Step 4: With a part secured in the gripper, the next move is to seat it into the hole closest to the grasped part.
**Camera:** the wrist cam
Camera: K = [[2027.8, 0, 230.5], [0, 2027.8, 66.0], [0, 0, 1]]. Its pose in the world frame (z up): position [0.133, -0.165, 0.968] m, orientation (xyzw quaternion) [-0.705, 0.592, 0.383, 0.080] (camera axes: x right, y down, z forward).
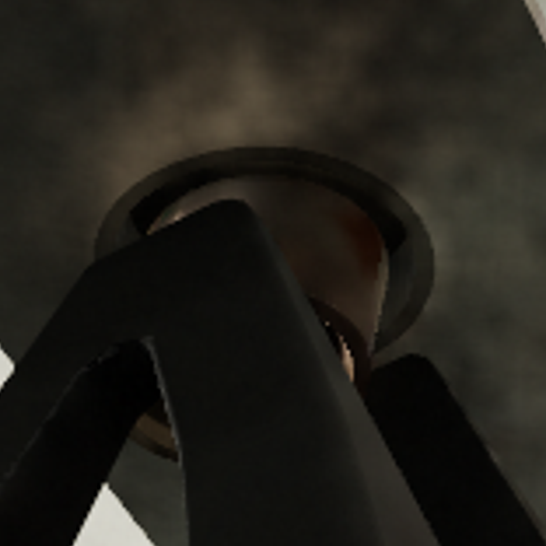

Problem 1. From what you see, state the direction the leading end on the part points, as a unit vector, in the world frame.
[0.24, 0.55, -0.80]

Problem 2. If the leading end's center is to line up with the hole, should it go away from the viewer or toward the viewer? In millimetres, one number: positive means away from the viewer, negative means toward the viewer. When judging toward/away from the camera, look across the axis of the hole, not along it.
1.6

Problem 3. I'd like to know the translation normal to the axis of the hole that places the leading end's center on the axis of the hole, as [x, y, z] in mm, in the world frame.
[-1.5, 0.3, -0.2]

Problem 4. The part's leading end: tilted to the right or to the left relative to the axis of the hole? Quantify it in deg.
0.9° left

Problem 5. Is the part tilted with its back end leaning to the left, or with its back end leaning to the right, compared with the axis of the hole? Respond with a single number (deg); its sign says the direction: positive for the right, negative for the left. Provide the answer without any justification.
0.9

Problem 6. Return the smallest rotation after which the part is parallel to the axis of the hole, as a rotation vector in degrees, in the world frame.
[-1, 0, 0]

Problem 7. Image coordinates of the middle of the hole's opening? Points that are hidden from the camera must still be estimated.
(262, 268)

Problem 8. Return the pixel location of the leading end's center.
(263, 260)

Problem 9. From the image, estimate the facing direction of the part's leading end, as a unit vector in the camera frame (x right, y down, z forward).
[0.09, -0.64, 0.76]

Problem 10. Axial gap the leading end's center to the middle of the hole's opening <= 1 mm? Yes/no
yes

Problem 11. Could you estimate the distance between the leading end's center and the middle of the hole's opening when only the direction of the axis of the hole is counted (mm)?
0.6

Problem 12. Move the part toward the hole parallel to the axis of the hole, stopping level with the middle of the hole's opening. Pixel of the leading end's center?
(263, 255)
